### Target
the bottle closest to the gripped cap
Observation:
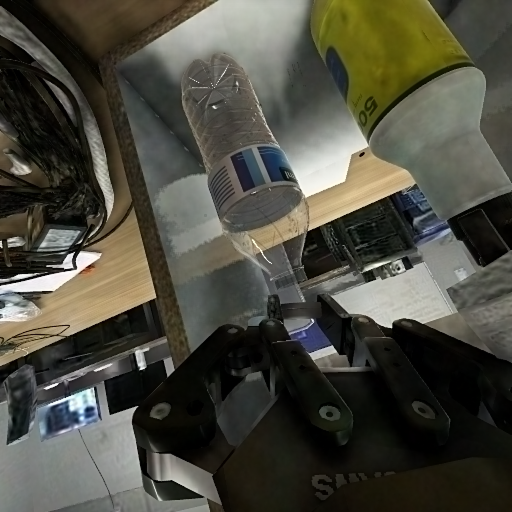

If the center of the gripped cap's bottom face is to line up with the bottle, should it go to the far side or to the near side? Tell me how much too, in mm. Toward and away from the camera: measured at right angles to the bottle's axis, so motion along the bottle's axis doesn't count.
Hard to tell from this view: probably between 5.0 mm to the near side and 23.0 mm to the far side. I'd look again from closer, or from another side.

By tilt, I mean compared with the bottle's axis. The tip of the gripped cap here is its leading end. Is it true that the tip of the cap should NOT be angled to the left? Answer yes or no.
no

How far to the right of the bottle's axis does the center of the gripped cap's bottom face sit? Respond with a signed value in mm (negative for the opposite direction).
0.6
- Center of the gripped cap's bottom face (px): (299, 303)
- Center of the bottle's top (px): (291, 284)
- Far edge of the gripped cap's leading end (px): (299, 304)
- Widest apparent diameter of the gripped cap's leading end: 42 px
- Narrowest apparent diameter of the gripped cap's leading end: 2 px
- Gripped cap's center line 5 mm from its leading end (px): (300, 311)
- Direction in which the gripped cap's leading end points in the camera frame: [-0.05, -0.97, 0.23]
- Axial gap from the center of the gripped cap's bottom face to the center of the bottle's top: 14.2 mm
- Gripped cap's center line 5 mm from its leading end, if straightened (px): (302, 310)
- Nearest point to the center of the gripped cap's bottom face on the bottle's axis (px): (298, 304)
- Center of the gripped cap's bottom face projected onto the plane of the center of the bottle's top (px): (291, 282)
